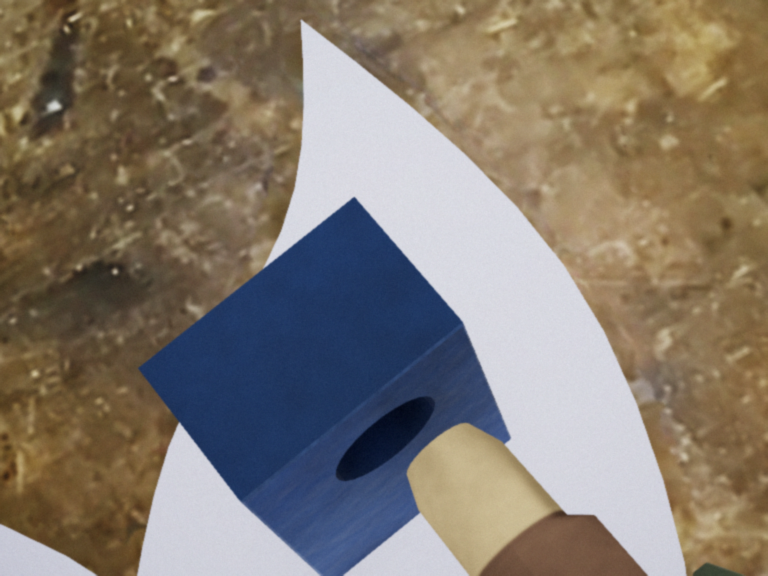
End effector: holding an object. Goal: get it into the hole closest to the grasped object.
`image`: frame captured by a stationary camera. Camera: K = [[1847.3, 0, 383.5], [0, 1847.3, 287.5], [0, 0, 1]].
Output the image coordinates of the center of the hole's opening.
[385, 439]

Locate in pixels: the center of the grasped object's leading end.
[435, 446]

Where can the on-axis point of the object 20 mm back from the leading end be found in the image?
[492, 514]

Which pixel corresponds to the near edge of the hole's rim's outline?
[372, 424]

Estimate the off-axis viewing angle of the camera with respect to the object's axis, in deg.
74

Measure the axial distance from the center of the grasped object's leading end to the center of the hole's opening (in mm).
10.5

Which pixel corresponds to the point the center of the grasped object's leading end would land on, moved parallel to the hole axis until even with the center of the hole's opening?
[407, 412]

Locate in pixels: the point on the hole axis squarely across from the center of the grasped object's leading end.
[413, 473]

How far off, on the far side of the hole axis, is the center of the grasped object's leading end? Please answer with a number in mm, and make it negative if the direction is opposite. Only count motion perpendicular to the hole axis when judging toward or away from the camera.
-5.1

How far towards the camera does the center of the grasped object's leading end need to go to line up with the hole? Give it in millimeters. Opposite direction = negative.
-5.1

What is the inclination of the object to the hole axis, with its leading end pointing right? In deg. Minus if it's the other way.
0

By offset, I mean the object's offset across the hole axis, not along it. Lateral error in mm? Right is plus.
7.6 mm

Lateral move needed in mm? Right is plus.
-7.6 mm

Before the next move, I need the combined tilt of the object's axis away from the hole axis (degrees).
1
